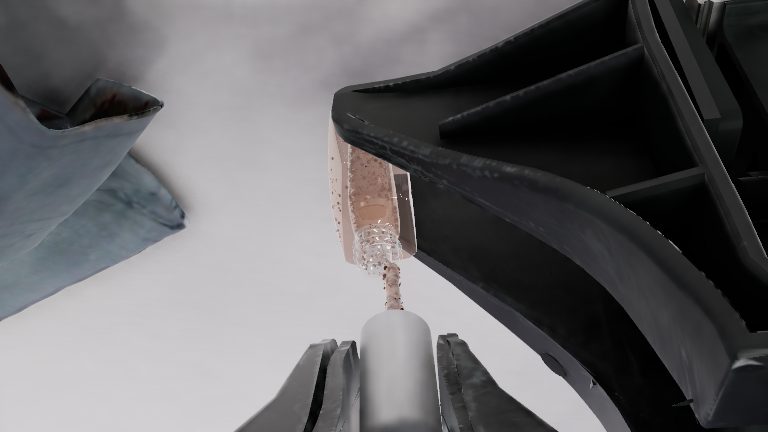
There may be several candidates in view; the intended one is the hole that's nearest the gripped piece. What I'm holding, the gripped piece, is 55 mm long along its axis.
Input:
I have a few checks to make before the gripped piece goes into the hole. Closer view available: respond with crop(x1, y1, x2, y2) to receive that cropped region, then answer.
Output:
crop(300, 190, 500, 390)
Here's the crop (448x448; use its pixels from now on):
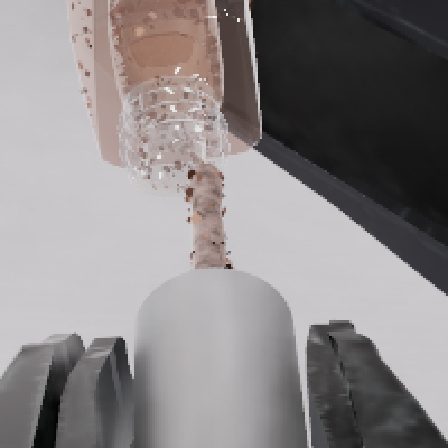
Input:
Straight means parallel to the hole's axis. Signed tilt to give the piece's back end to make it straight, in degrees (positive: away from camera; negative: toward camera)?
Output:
+15°
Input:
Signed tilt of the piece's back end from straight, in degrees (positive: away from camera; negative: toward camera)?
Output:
-15°
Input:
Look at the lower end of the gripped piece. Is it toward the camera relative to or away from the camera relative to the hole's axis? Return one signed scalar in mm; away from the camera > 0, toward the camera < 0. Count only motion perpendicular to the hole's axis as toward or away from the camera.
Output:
-2.6
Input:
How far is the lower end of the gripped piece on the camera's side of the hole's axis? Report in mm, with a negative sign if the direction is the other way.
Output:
+2.6
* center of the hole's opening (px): [175, 170]
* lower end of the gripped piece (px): [203, 174]
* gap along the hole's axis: 2.9 mm
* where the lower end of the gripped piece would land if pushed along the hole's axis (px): [202, 153]
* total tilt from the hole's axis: 15°
